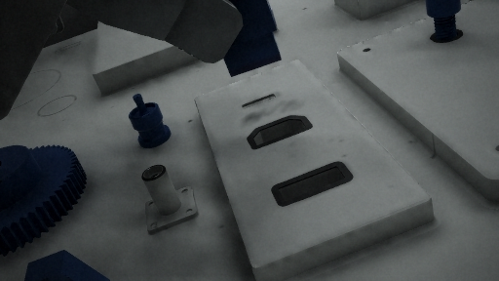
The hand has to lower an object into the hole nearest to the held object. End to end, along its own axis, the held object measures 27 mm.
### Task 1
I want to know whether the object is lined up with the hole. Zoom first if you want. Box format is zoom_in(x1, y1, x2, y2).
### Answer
zoom_in(160, 0, 380, 220)
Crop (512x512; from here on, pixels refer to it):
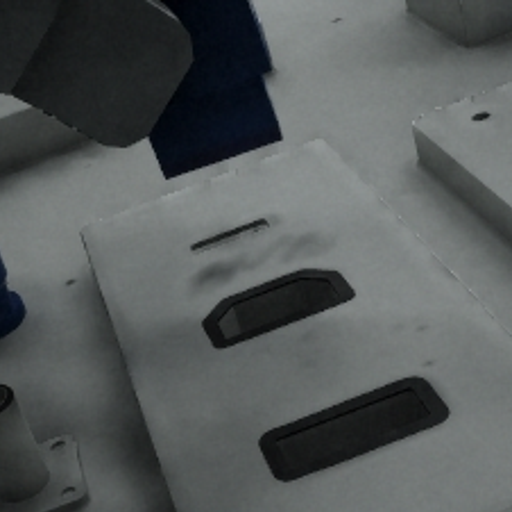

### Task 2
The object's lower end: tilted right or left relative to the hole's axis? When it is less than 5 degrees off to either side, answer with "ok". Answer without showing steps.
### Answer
ok

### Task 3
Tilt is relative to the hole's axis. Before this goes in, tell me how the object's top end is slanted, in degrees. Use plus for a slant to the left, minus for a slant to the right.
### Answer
+3°

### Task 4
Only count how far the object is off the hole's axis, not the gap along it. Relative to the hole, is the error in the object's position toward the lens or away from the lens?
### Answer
Away from the lens

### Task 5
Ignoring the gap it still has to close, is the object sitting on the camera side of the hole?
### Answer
No

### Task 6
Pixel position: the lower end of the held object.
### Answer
[222, 149]

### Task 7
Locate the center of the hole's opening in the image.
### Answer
[274, 303]

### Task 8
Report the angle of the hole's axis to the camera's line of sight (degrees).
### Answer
60

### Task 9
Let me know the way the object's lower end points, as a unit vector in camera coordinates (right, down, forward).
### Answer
[0.33, 0.80, 0.50]

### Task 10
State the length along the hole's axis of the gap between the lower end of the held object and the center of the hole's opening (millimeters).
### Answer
26.1

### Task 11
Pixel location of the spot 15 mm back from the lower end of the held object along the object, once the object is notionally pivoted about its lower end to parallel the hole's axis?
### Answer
[193, 53]

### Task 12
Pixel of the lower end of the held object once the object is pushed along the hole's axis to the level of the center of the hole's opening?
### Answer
[268, 299]
